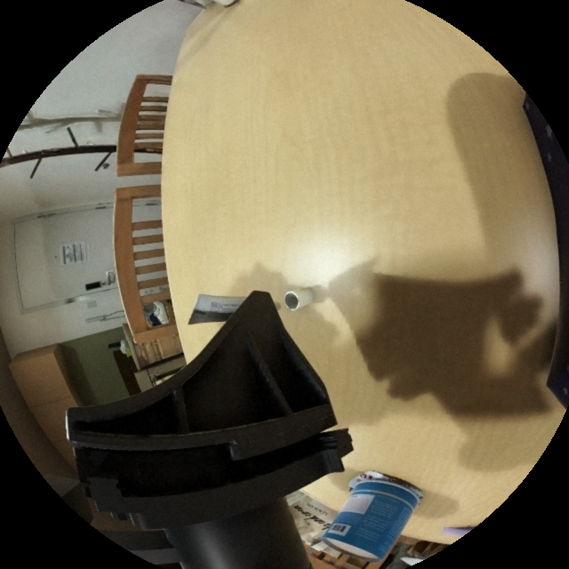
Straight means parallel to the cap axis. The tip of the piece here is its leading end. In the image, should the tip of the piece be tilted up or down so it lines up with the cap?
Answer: up
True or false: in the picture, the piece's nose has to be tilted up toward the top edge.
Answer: True
